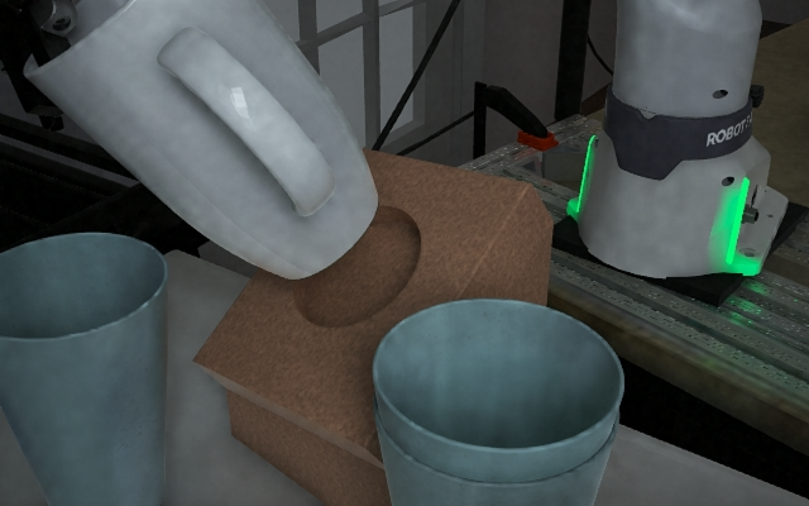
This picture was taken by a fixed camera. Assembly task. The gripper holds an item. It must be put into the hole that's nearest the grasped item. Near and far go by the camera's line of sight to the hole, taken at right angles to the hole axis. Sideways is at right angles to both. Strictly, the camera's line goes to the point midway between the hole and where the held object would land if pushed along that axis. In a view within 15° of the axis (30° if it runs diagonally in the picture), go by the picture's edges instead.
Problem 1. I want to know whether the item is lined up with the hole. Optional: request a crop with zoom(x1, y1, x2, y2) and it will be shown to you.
zoom(0, 0, 480, 480)
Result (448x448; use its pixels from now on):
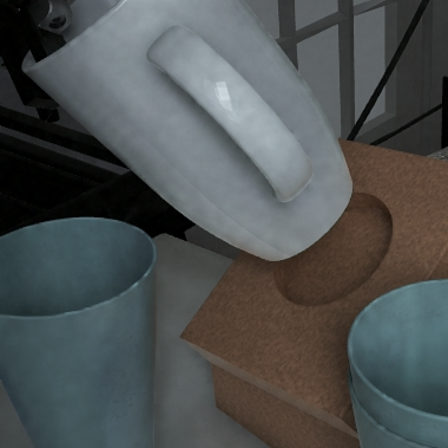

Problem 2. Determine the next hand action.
Swing the item's back end 13° toward the viewer, pivoting on its leading end. Shift the item 11.0 mm toward the viewer. Then slide it straight in.

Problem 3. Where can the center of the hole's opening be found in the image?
[331, 247]

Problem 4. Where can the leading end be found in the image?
[306, 217]

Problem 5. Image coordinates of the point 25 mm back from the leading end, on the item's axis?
[276, 184]

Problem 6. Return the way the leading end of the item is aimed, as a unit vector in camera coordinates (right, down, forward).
[0.57, 0.66, 0.50]

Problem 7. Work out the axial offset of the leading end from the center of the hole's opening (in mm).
17.5

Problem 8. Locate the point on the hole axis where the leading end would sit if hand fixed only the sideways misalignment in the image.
[314, 227]

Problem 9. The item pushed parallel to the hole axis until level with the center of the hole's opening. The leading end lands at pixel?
[323, 236]

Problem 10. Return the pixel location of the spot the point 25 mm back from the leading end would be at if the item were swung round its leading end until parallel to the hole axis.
[280, 188]
